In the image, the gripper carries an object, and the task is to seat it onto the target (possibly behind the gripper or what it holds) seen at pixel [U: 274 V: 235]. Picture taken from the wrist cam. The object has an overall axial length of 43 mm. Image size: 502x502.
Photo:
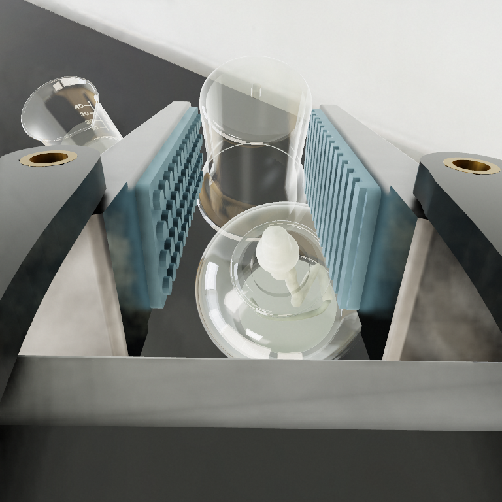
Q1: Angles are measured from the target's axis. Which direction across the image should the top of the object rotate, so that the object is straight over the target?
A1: Left

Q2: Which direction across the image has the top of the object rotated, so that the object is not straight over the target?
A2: Right

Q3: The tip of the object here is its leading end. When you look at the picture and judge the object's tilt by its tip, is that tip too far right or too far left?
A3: The tip is too far left.

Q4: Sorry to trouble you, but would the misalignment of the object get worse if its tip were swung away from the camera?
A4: Yes

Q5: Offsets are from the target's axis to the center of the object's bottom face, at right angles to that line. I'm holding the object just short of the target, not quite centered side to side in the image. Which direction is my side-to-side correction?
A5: Rightward.

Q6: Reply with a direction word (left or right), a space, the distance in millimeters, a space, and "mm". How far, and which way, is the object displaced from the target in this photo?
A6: left 4.1 mm

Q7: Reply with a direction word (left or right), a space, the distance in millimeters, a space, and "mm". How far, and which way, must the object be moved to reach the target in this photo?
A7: right 4.1 mm
